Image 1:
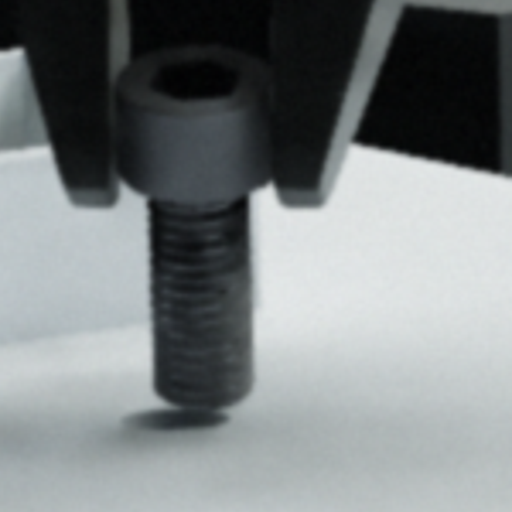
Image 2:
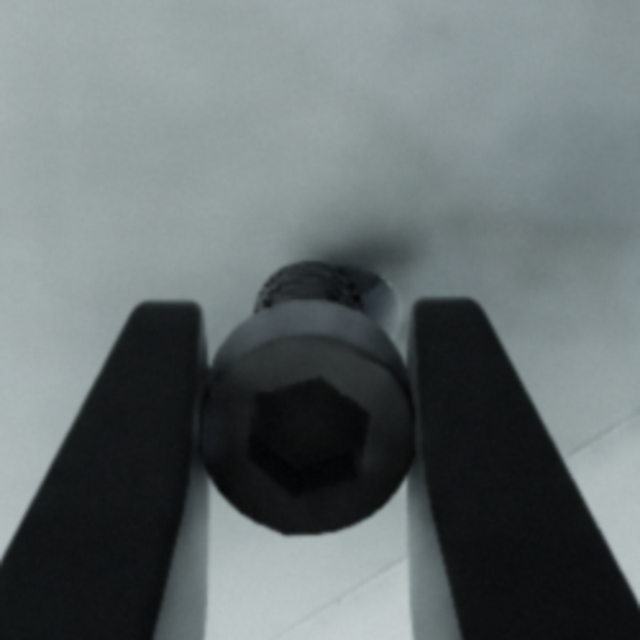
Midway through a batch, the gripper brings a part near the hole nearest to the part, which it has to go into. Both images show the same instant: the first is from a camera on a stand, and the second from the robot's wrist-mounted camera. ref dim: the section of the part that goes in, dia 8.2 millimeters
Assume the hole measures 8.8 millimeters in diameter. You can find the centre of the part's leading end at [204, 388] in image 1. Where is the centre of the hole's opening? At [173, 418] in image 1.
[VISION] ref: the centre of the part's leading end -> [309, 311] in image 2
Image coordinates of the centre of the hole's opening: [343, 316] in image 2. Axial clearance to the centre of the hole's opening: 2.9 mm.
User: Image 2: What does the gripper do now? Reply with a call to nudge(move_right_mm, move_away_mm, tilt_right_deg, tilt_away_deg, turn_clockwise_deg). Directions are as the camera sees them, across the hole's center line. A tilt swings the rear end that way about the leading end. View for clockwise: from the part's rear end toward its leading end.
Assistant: nudge(2.6, 2.5, 0, 18, 0)
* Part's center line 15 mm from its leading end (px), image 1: [199, 224]
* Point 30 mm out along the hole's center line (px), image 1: [166, 53]
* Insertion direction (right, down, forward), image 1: [0.02, 0.98, 0.20]
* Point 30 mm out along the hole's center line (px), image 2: [359, 579]
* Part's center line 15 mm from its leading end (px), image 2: [308, 371]
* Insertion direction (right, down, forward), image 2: [-0.01, -0.54, 0.84]
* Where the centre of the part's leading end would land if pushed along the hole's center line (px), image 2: [308, 291]
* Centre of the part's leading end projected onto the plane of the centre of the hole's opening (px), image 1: [204, 424]
